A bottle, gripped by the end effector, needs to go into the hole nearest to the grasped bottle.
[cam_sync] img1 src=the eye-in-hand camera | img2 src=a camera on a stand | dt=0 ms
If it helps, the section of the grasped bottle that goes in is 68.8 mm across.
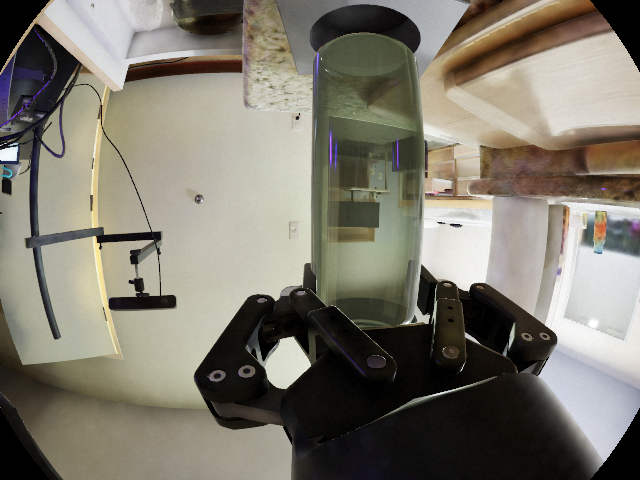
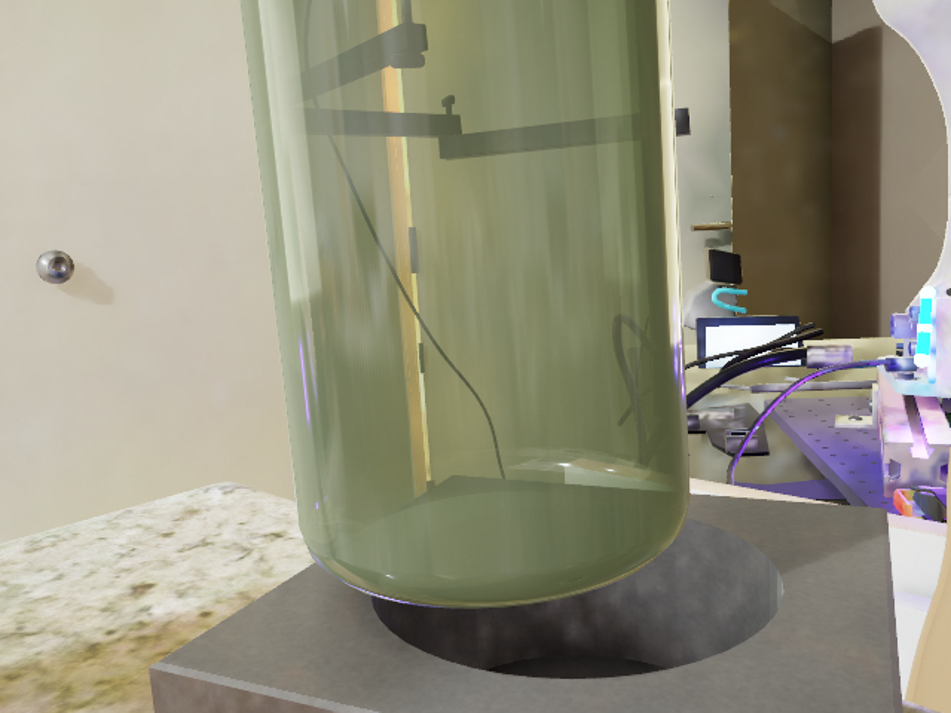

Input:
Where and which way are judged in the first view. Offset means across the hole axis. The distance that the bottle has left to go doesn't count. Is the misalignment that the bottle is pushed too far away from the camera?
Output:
Yes
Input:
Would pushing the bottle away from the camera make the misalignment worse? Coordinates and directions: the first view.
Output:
Yes
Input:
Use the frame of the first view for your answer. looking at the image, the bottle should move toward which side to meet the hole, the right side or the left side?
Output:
the right side
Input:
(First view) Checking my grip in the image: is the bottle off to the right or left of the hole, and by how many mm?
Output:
Left, 1.0 mm
